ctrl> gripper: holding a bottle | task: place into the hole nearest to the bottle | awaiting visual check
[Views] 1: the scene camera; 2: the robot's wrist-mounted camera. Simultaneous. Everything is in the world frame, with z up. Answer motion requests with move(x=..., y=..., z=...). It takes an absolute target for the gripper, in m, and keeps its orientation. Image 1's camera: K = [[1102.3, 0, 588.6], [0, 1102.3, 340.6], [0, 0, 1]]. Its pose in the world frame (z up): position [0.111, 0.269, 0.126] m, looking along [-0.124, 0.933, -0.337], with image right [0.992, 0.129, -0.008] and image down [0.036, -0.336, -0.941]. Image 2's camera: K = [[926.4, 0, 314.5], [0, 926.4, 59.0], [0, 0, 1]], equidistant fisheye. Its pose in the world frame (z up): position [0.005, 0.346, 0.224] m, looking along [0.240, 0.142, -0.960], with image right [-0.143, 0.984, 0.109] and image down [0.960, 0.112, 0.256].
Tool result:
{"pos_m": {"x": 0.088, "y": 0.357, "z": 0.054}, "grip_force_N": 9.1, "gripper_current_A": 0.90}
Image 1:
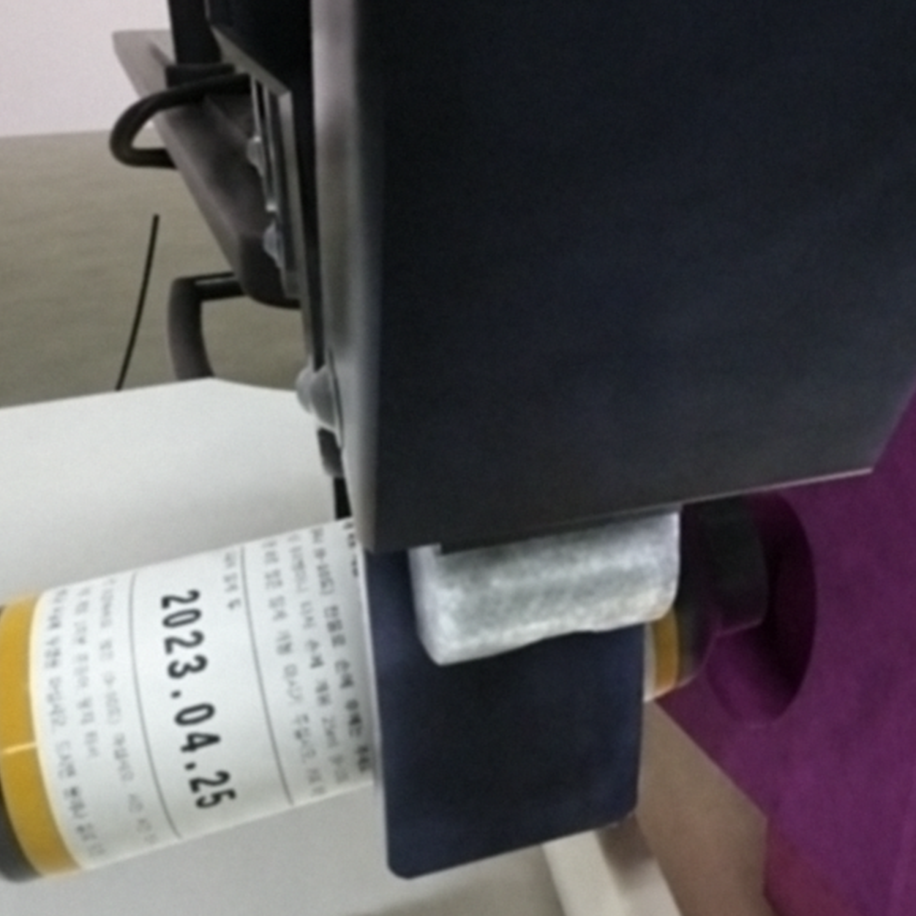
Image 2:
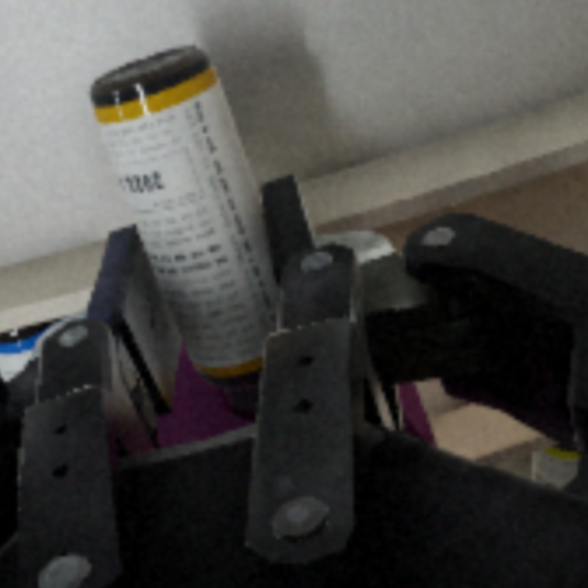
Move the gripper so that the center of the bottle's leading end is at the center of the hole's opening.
move(x=0.090, y=0.360, z=0.046)
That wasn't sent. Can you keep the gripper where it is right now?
move(x=0.088, y=0.357, z=0.054)
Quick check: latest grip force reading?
9.1 N
